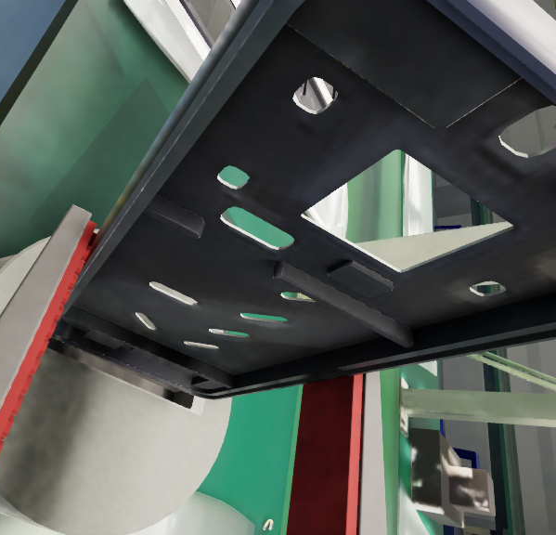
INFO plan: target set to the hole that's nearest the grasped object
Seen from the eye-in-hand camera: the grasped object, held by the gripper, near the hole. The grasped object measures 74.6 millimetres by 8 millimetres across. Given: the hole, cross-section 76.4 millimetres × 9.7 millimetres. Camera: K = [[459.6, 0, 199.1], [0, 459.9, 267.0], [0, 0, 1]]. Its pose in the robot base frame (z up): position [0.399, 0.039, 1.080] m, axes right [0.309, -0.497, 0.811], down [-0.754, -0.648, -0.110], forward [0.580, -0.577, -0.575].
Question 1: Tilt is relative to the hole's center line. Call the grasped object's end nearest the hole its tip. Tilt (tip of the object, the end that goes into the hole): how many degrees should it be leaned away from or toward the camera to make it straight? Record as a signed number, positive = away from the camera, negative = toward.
-12.2°

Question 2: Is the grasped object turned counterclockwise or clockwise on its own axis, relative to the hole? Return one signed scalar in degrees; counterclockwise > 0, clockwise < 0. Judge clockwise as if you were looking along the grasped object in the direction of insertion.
-1.4

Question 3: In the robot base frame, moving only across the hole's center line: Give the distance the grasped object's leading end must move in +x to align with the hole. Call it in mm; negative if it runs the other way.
-1.7

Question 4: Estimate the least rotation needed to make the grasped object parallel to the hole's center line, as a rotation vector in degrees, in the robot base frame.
[11, 6, -2]

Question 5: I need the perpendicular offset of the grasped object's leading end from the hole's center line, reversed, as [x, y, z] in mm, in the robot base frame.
[-1.7, -0.4, 0.1]

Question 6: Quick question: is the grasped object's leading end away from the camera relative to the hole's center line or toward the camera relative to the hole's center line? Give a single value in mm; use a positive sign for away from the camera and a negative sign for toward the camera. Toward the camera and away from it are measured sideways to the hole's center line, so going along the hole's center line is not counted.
0.9

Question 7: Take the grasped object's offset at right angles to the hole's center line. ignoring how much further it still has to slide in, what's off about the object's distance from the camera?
it's too far

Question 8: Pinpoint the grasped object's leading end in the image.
x=131, y=359

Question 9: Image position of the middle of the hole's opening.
x=121, y=367

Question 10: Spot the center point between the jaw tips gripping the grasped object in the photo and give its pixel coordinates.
x=225, y=280

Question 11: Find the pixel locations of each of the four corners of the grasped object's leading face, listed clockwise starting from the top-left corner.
x=56, y=317, x=205, y=380, x=200, y=398, x=48, y=336

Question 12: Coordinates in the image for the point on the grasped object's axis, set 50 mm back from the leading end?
x=181, y=334

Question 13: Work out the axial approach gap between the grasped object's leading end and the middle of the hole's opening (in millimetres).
7.3 mm

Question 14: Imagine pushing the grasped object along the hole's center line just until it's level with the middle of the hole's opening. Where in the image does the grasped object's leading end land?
x=122, y=362

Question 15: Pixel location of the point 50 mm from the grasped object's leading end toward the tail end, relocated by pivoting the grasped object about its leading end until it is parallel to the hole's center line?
x=210, y=334
